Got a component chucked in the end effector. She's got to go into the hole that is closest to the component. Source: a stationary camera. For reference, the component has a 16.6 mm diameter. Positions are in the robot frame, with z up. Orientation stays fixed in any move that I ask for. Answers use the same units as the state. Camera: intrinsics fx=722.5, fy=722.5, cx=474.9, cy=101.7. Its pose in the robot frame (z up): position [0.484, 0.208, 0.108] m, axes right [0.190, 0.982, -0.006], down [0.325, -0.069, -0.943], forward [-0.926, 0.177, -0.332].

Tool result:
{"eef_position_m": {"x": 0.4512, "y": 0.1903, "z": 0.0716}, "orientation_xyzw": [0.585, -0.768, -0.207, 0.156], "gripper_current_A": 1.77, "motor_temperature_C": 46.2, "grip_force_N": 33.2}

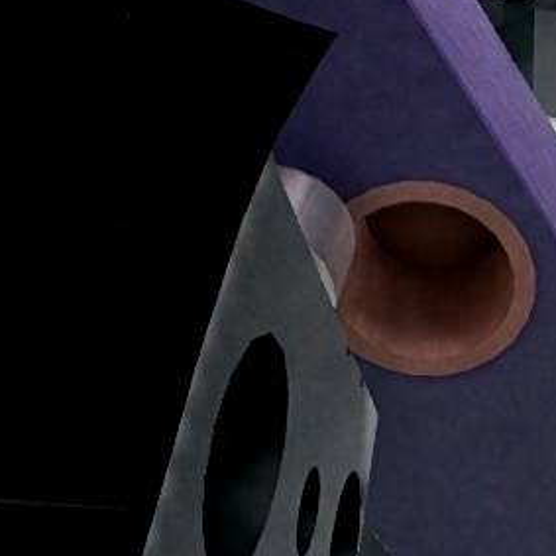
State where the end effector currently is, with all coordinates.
{"x": 0.4512, "y": 0.1903, "z": 0.0716}
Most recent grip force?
33.2 N
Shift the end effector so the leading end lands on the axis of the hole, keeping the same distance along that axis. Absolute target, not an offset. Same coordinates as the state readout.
{"x": 0.4547, "y": 0.2048, "z": 0.0639}
